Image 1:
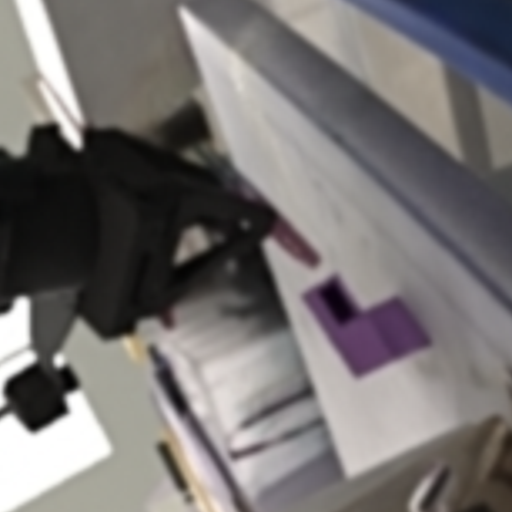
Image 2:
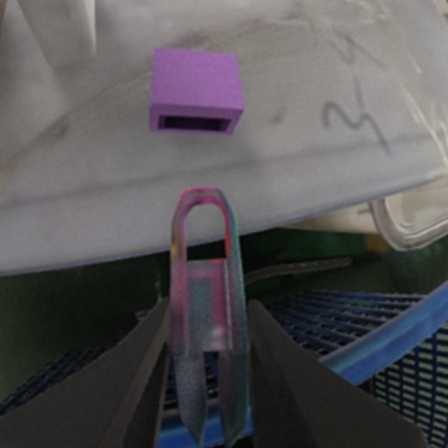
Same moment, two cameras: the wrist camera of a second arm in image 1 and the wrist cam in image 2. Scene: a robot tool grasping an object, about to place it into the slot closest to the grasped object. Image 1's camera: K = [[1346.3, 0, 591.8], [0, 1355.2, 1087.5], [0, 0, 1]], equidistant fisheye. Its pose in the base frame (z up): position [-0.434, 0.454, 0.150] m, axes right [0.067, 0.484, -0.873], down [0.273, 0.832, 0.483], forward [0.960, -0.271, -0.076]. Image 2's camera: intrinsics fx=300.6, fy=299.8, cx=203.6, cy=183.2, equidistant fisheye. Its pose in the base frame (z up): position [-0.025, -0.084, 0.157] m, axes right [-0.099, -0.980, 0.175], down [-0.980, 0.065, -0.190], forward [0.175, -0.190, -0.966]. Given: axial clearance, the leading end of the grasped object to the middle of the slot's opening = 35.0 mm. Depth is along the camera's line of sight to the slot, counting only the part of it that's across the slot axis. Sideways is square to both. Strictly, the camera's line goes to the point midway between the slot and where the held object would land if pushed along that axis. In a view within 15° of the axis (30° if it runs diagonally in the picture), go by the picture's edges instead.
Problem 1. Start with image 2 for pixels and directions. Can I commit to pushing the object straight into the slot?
Not yet. Swing the object's back end 8° away from the viewer, pivoting on its leading end. Turn it 18° clockwise, as seen from its back end. Move the object 0.0023 m to the left. Then slide it straight in.

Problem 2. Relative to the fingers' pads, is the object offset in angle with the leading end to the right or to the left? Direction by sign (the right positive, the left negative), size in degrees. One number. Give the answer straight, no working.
-4

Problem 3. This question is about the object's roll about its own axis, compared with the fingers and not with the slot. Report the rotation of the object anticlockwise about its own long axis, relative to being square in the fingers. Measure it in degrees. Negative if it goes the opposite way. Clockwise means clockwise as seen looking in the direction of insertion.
+7
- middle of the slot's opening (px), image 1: (337,302)
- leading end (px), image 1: (309,261)
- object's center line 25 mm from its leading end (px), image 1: (285,236)
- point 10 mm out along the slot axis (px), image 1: (330,291)
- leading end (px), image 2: (202,191)
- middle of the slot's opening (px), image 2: (194,123)
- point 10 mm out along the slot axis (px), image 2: (195,141)
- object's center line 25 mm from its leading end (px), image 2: (205,246)
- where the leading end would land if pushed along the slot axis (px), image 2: (198,123)
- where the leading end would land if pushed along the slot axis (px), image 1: (335,300)
